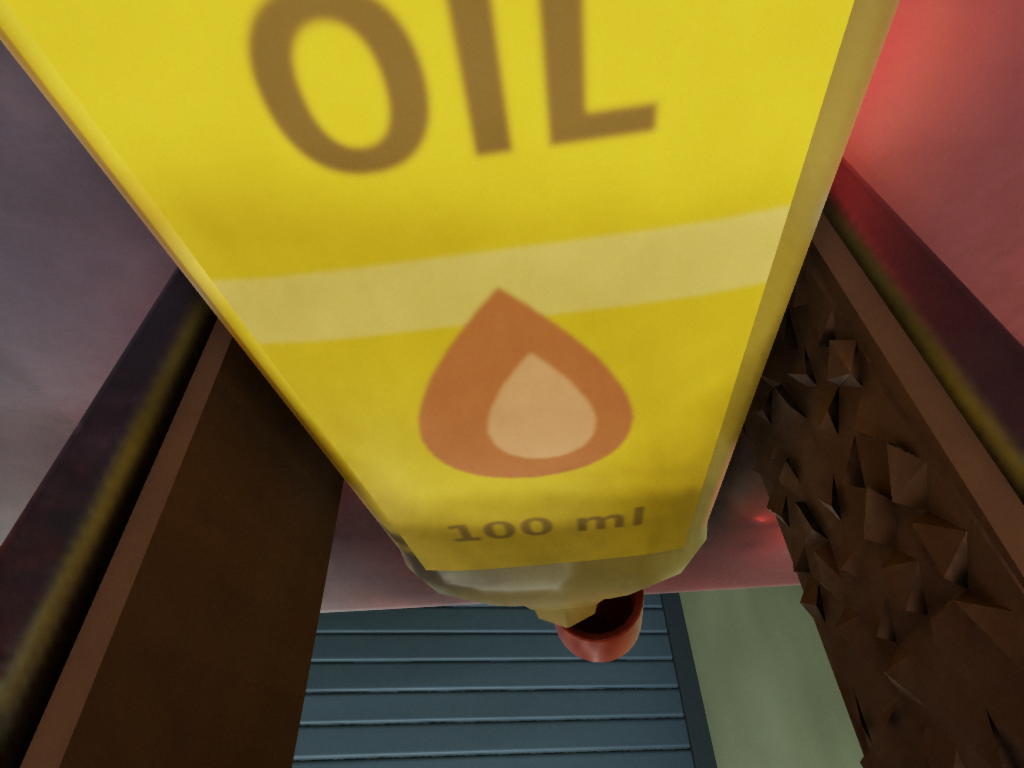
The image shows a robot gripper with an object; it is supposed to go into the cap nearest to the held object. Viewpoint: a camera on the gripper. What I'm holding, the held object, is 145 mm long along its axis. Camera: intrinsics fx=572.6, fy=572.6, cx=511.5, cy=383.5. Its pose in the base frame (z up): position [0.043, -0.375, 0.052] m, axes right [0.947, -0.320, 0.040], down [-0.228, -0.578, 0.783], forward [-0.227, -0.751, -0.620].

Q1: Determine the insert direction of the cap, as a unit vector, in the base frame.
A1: [-0.18, -0.98, 0.00]
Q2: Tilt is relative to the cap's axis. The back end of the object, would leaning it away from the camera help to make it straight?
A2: Yes
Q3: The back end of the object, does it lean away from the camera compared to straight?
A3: No
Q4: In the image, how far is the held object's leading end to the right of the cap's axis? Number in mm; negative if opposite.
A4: -6.1
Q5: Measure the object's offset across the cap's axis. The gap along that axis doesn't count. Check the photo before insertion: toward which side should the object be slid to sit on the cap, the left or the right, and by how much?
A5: The right, 6.1 mm
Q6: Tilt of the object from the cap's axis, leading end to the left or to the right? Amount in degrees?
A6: left, 1°
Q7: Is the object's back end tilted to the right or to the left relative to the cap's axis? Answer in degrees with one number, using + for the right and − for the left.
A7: 1
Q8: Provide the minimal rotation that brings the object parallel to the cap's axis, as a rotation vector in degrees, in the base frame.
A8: [-1, 0, 1]
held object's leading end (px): [563, 587]
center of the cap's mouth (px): [594, 590]
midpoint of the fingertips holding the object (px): [518, 285]
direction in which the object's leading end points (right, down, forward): [0.13, 0.59, 0.80]
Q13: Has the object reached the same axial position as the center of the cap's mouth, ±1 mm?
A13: no
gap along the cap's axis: 4.1 mm
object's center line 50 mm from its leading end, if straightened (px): [535, 465]
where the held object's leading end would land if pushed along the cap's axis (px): [565, 593]
